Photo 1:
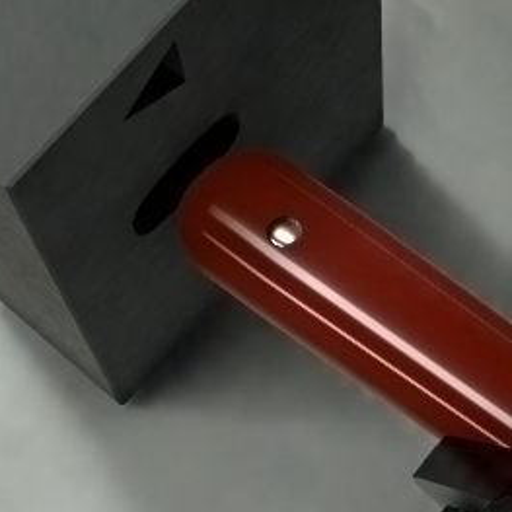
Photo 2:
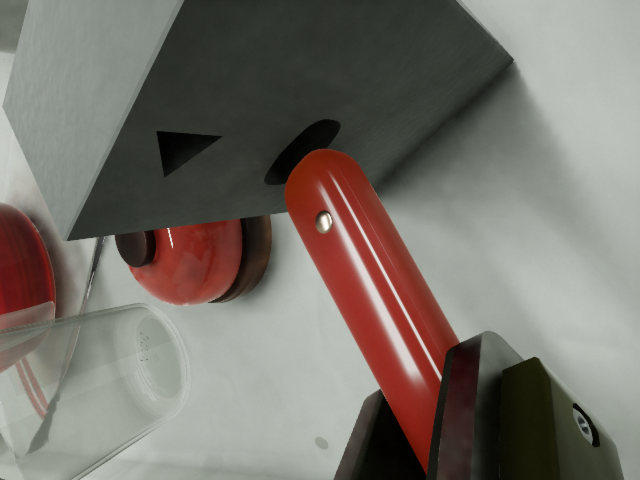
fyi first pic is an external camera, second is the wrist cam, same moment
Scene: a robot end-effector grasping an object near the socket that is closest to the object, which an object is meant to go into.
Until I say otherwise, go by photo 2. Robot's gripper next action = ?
Swing the object's tail end 4.6° right and 8.3° away from the camera, pivoting on its leading end. Then slide it straight in.
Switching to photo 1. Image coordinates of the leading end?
[197, 182]
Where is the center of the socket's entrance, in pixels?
[187, 174]
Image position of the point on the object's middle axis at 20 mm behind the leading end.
[309, 262]
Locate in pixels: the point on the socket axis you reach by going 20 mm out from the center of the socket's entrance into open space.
[299, 263]
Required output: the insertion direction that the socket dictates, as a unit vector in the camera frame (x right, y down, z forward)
[-0.68, -0.60, 0.41]
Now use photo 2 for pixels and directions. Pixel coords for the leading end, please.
[307, 160]
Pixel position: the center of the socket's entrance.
[301, 154]
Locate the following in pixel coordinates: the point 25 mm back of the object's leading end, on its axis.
[358, 256]
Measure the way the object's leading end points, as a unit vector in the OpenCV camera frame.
[-0.42, -0.83, 0.37]
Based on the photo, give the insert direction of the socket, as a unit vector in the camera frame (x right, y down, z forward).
[-0.52, -0.82, 0.24]
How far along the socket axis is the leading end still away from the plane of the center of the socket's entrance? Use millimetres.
1.9 mm
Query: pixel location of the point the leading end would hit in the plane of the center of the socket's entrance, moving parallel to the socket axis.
[302, 154]
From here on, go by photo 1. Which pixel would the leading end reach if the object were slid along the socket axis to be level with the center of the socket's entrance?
[187, 174]
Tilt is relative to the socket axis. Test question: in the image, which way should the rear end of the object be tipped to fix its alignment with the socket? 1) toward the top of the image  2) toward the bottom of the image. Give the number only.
2
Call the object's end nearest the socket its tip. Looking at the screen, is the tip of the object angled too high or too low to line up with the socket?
Too low
